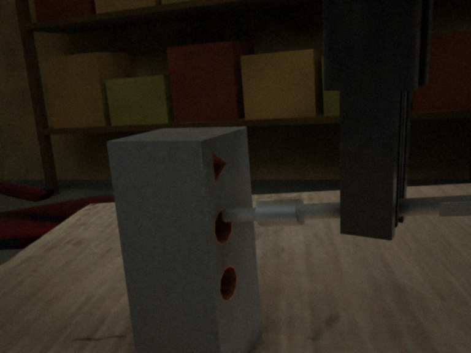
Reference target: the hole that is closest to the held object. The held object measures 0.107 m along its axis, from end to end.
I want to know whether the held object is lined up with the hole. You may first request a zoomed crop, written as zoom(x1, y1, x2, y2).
zoom(180, 130, 320, 270)
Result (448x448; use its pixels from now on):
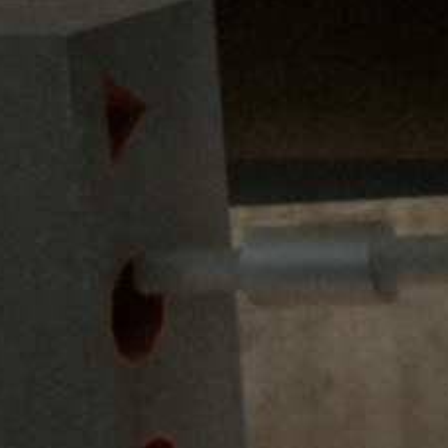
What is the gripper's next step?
Tilt the held object's rear end 6° down in the image and 3° away from the camera, pivoting on its leading end. Move the held object 4.0 mm down in the image and 1.4 mm away from the camera. Then slide it straight in.
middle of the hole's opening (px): [138, 307]
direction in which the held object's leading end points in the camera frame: [-0.86, 0.08, 0.51]
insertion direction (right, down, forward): [-0.88, -0.03, 0.47]
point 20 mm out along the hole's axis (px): [296, 321]
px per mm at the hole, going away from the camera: 4.2
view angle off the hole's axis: 61°
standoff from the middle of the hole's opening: 1.1 mm
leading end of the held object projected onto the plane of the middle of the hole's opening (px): [135, 273]
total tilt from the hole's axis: 7°
